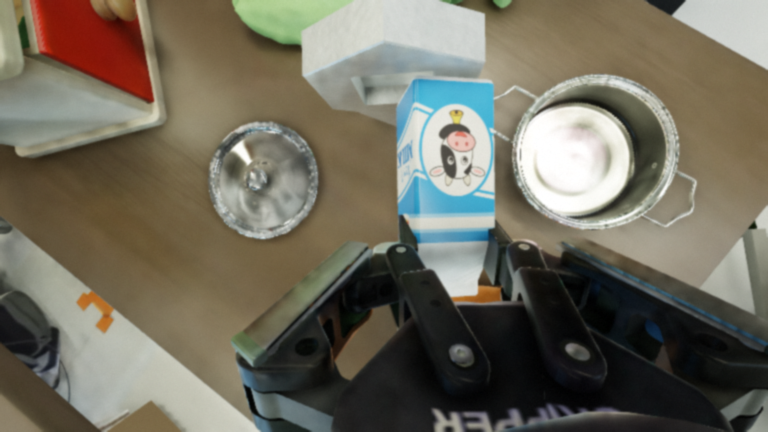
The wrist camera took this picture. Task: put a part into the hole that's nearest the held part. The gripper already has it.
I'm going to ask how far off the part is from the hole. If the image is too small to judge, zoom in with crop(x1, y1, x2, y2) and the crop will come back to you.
crop(310, 0, 690, 380)
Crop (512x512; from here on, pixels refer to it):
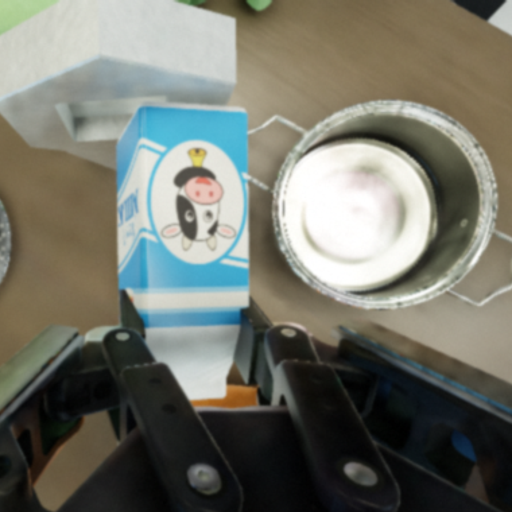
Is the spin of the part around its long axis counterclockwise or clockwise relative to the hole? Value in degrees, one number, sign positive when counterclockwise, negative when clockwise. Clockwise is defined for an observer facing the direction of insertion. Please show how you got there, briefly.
Across its leading end, its midline runs from (127, 121) to (223, 126)
Matched to the hole, that would run from (125, 127) to (228, 120)
So it's rolled about 17° clockwise
Final answer: -17
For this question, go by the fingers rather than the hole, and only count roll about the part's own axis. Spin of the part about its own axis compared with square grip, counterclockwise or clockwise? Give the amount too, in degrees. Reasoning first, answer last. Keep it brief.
Across its leading end, its midline runs from (127, 121) to (223, 126)
Square in the fingers, that would run from (125, 124) to (226, 123)
So it's rolled about 11° clockwise
Final answer: Clockwise, 11 deg
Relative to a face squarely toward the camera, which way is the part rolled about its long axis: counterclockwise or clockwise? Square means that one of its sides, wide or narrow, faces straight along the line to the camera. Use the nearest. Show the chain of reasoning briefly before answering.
Across its leading end, its midline runs from (127, 121) to (223, 126)
Square to the camera, that would run from (126, 128) to (228, 119)
So it's rolled about 20° clockwise
Final answer: Clockwise
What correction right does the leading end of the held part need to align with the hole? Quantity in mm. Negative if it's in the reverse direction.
-23.7
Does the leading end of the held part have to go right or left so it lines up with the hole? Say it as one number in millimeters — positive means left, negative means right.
23.7
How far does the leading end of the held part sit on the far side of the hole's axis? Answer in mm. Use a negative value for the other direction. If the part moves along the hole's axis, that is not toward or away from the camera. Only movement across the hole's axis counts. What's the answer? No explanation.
-1.5
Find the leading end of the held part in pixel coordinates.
(176, 124)
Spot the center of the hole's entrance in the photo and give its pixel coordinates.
(115, 121)
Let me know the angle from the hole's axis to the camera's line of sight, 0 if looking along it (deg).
69 deg
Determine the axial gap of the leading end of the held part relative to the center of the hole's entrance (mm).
2.8 mm
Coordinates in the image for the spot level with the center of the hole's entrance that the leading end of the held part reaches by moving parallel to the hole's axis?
(176, 116)
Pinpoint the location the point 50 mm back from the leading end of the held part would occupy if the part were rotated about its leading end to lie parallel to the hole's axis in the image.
(177, 254)
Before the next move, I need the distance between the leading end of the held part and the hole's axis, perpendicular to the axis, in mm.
23.7 mm
